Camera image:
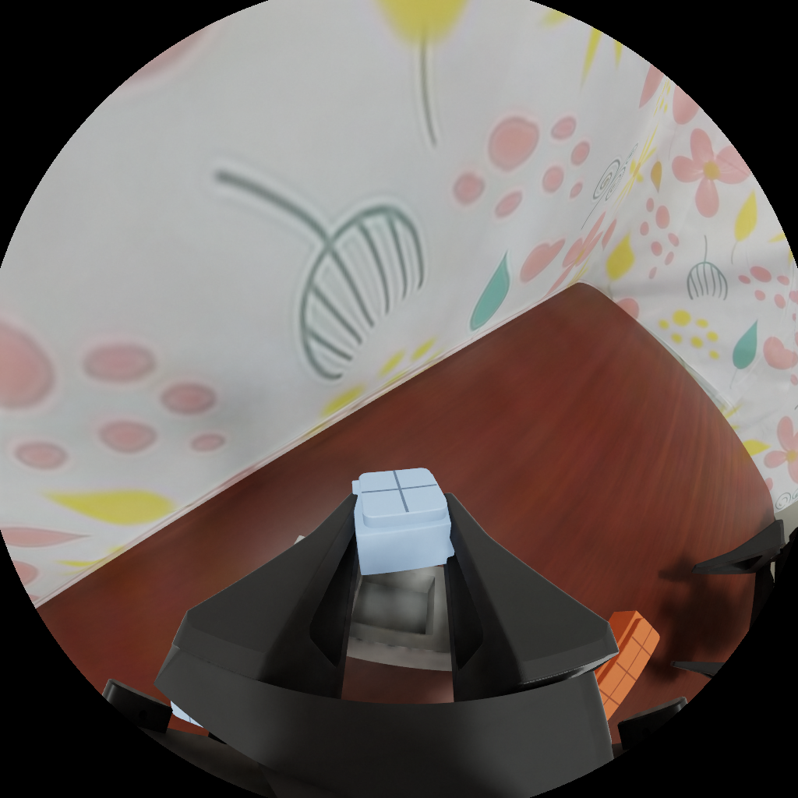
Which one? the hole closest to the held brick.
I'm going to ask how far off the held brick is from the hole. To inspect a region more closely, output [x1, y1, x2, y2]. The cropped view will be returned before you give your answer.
[230, 420, 490, 680]
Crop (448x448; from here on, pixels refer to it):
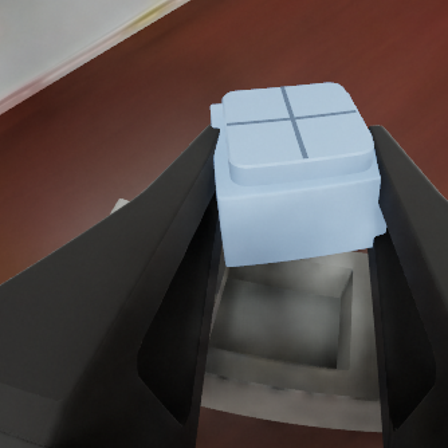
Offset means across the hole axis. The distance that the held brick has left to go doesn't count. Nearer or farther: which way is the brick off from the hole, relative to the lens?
Farther
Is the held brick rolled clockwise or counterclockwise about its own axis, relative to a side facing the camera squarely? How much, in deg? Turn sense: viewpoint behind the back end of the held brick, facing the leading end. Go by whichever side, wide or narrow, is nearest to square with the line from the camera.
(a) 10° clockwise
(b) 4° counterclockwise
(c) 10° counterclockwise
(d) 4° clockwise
c
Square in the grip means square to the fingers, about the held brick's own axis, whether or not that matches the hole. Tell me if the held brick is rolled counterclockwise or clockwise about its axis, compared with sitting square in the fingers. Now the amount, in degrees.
Counterclockwise, 12°
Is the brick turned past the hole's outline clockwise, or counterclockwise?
counterclockwise
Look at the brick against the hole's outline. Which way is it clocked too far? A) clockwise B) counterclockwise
B
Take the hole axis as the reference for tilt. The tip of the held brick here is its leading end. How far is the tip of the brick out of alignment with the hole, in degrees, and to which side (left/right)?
10 degrees, right
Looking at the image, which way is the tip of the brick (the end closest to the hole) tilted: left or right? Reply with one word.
right
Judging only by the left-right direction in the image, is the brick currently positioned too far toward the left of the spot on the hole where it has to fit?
Yes
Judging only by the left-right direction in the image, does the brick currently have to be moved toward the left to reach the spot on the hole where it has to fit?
No
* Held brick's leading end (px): [292, 206]
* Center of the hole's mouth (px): [285, 306]
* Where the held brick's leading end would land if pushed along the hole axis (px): [274, 278]
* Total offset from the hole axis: 0.0090 m
